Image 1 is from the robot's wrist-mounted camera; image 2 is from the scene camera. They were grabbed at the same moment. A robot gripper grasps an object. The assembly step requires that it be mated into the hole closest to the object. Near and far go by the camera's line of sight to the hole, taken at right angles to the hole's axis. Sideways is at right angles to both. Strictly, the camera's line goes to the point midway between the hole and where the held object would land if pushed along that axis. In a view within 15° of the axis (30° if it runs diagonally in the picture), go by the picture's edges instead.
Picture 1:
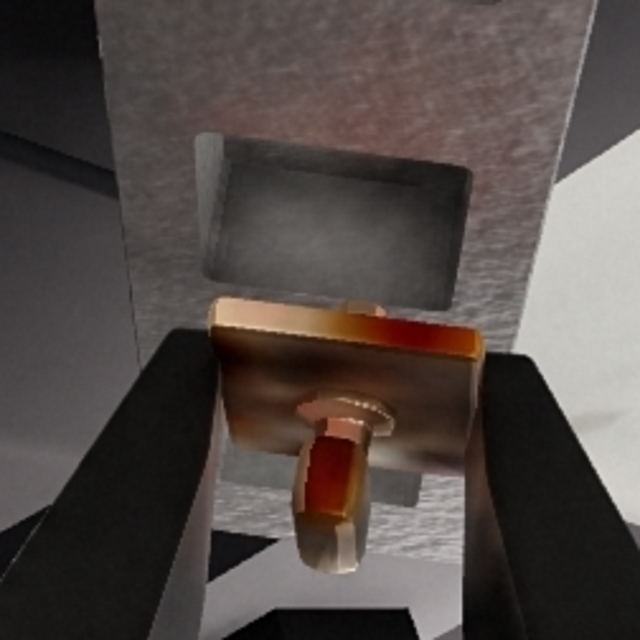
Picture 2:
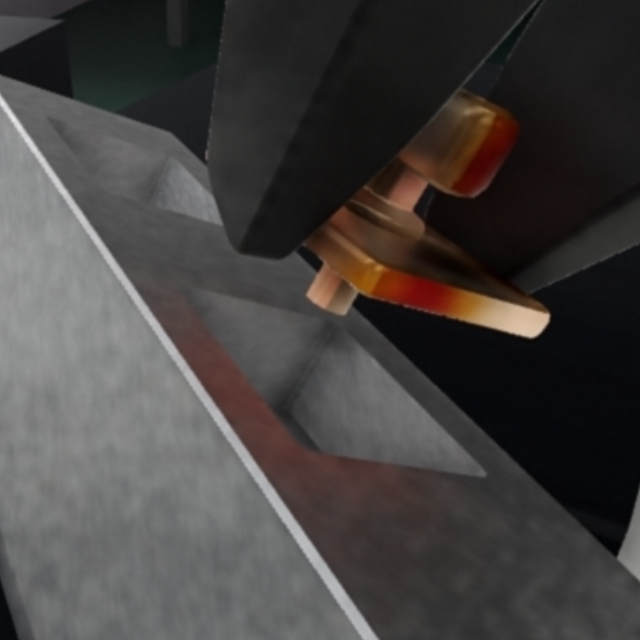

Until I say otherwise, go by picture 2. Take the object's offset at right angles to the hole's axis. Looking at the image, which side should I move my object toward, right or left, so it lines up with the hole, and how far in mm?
Right, 2.9 mm
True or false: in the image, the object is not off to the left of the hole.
False
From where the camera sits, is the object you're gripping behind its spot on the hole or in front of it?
In front
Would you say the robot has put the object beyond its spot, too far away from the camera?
No
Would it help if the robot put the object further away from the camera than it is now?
Yes
